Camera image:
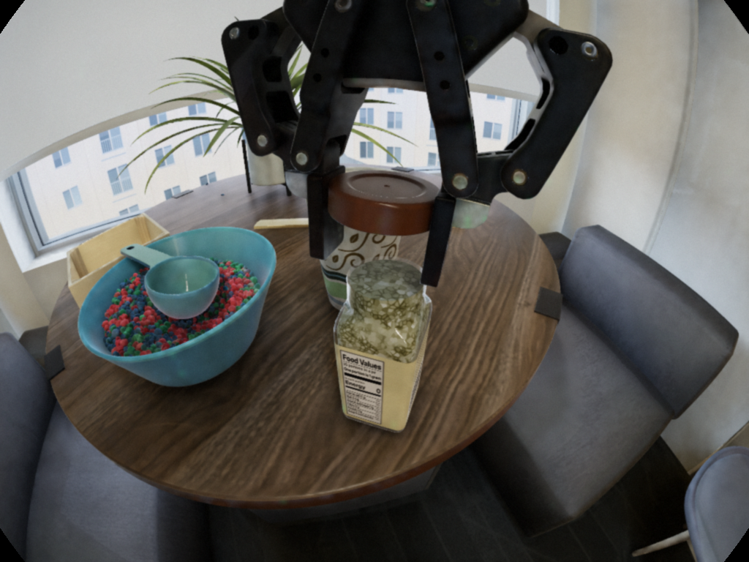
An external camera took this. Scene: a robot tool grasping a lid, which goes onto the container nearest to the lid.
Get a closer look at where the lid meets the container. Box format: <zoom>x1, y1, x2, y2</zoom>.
<zoom>270, 130, 470, 330</zoom>
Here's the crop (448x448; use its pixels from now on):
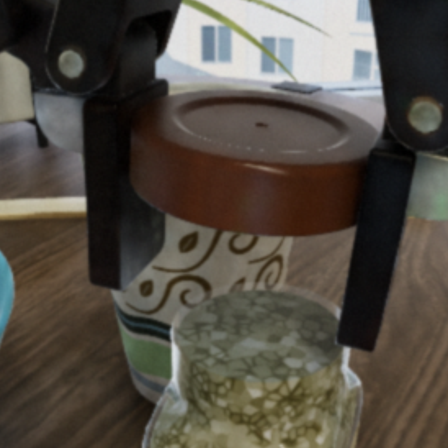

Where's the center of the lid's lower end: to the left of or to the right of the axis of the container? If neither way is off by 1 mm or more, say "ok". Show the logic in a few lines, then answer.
Leading end at (255, 182), container at (262, 326)
Gap along the axis ≈ 31.1 mm
Pushed straight on, it lands at (251, 326)
Its miss has a component of 10.4 px left
Scale that way ≈ 4.93 px/mm
Offset = 10.4 / 4.93 = 2.1 mm
Answer: left

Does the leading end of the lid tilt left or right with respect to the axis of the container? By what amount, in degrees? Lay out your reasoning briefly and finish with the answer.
Leading end at (255, 182)
10 mm back along its center line: (260, 129)
If it were straight, that would be at (256, 129)
The difference has a component of 4.7 px right
At about 5.73 px/mm, that's 4.7 / 5.73 = 0.8 mm
Its rear end leans asin(0.8 / 10) = 5° that way, so its leading end points left
Answer: 5° left

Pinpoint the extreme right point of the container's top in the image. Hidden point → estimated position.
(353, 328)

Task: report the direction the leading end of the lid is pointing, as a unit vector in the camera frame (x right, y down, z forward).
[-0.09, 0.81, 0.58]
